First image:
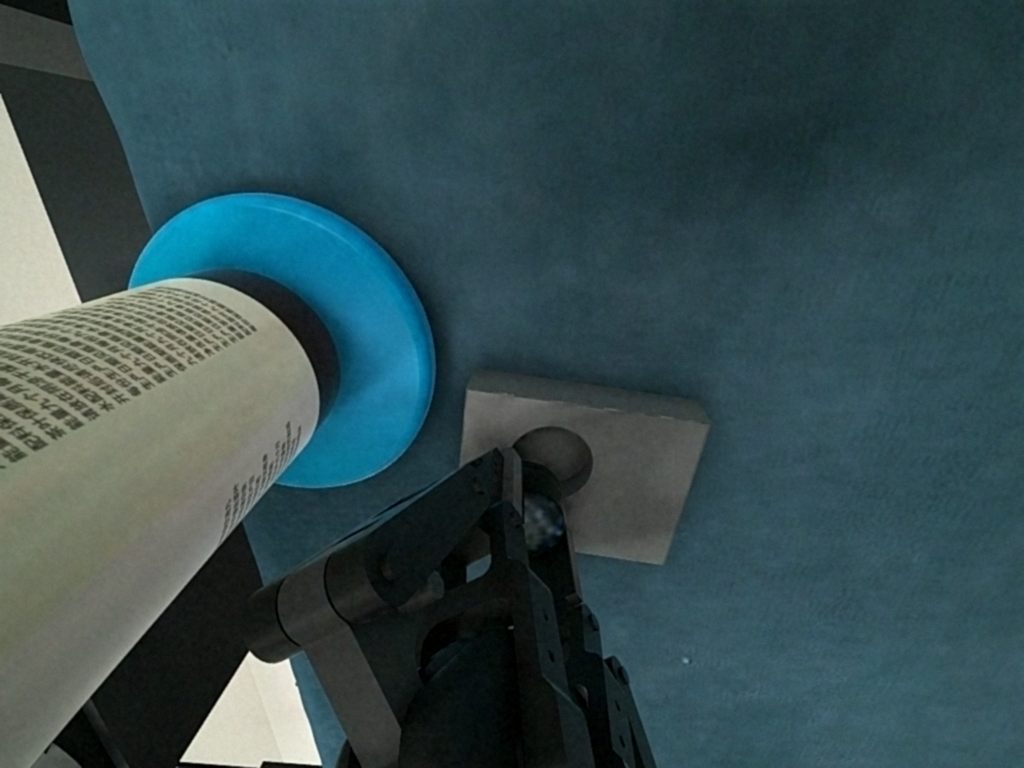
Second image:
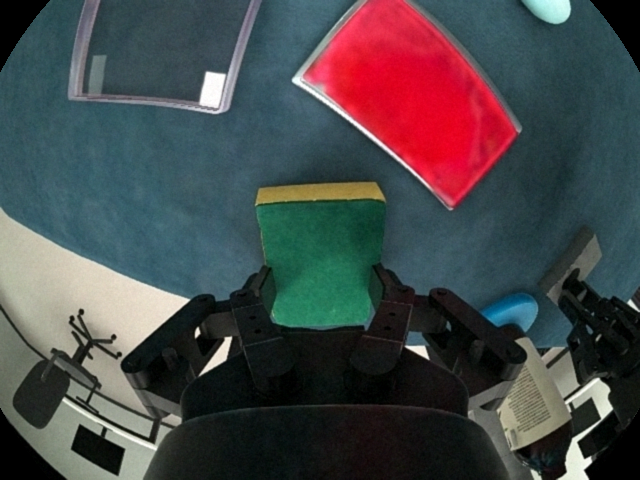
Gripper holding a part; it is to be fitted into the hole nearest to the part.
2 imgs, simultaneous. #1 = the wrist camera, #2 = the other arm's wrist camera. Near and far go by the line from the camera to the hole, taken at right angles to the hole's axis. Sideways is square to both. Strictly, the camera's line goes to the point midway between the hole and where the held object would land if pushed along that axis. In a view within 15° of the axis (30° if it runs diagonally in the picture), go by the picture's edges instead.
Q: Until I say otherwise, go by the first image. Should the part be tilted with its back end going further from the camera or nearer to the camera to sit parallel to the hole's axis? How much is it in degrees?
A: nearer, 1°

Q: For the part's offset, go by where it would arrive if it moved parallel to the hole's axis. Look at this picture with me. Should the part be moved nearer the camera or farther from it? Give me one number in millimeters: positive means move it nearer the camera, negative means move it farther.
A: +12.6 mm

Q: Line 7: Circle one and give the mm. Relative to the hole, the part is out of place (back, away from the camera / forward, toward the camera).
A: Back, away from the camera, 12.6 mm

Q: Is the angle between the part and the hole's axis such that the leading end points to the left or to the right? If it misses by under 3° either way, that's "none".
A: none
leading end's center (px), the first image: (522, 492)
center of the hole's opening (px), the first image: (549, 464)
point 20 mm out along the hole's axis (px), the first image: (548, 497)
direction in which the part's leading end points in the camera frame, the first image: [0.04, -0.42, 0.91]
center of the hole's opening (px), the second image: (571, 279)
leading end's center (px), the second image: (569, 288)
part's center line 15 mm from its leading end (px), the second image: (576, 296)
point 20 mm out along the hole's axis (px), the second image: (581, 291)
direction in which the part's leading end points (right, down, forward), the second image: [-0.04, -0.52, 0.85]
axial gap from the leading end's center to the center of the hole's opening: 1.5 mm
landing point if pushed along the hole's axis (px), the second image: (568, 287)
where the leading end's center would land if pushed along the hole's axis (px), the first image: (522, 490)

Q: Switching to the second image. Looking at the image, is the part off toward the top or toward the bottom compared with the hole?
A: It's off toward the bottom of the image.

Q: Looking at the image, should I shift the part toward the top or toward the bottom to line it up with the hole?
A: Shift it toward the top of the image.
